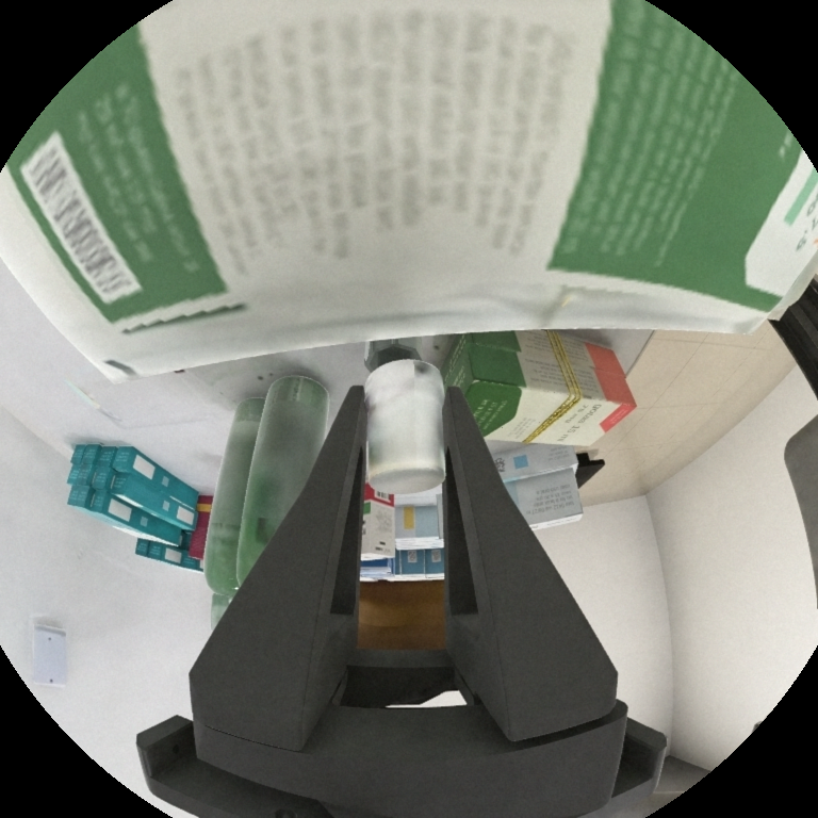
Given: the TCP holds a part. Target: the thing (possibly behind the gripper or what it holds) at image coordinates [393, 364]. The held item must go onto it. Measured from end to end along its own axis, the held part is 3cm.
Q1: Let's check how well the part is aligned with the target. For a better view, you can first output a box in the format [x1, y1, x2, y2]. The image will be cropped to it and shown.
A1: [300, 310, 520, 530]
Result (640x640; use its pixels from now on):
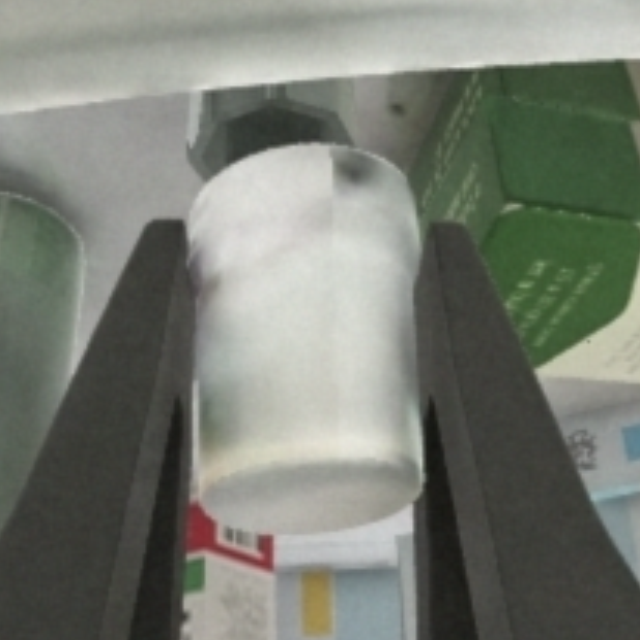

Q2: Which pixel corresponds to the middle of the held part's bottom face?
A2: [300, 212]

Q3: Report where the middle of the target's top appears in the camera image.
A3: [272, 157]

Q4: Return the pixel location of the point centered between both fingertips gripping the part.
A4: [305, 249]

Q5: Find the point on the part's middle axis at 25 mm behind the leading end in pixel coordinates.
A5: [307, 450]

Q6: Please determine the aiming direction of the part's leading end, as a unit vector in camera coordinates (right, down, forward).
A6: [-0.03, -0.83, 0.56]

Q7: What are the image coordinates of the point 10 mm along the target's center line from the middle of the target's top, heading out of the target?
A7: [272, 236]

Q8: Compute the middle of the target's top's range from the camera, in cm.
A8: 9.6 cm

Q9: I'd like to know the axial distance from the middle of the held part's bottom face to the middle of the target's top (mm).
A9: 7.1 mm

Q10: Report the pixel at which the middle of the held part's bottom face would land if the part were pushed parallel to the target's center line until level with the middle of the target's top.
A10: [299, 158]

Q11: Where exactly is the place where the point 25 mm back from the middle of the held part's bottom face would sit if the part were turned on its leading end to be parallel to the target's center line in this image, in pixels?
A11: [306, 451]

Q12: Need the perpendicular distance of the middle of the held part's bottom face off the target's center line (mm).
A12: 2.7 mm
